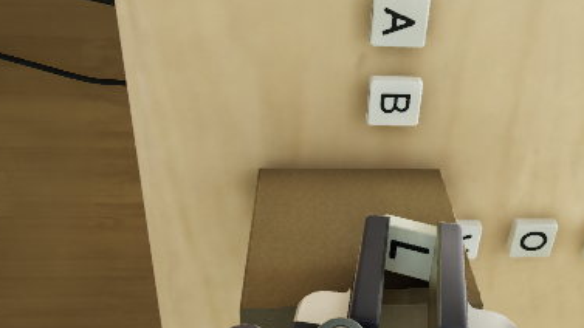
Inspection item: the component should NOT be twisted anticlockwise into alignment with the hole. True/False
False
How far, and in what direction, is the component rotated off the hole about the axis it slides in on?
20 degrees clockwise
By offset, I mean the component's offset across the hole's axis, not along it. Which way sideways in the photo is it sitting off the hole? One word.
right
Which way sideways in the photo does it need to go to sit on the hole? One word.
left
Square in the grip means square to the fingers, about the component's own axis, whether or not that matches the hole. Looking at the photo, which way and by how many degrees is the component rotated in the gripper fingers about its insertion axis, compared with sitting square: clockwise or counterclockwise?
clockwise, 9°
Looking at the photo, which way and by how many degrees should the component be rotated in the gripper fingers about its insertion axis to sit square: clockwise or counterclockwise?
counterclockwise, 9°
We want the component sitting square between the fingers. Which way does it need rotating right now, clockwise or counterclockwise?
It needs rotating counterclockwise, by 9°.
